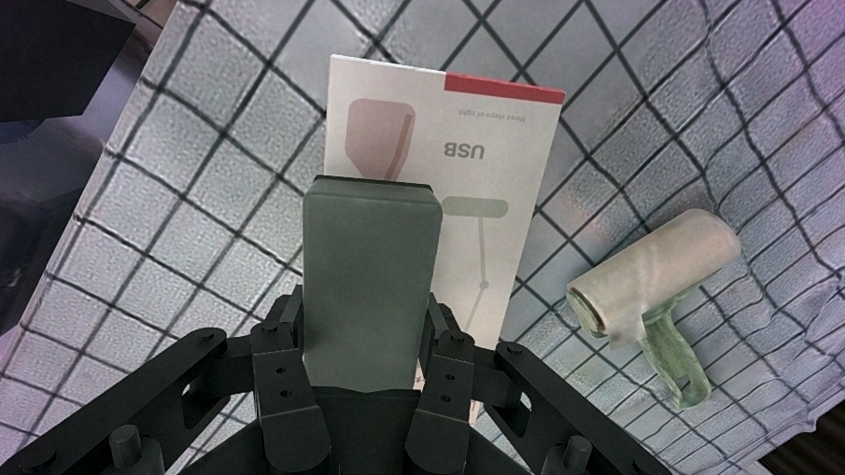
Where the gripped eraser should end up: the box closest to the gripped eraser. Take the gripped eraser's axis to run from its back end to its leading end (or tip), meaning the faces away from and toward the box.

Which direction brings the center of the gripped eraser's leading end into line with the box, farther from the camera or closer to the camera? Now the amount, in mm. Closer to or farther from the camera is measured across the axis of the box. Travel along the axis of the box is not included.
14 mm farther

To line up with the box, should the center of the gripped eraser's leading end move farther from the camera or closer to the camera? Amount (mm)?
14 mm farther

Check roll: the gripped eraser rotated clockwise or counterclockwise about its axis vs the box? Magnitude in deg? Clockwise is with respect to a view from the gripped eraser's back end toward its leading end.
0.2 degrees counterclockwise

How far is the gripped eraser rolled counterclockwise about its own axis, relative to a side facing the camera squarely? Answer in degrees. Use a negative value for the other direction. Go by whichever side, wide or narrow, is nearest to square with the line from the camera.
-2.8
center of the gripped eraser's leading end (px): [364, 295]
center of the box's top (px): [418, 296]
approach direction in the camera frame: [-0.13, -0.43, 0.89]
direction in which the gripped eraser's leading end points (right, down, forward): [-0.05, -0.45, 0.89]
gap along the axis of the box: 9 mm
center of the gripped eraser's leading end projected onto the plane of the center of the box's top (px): [363, 287]
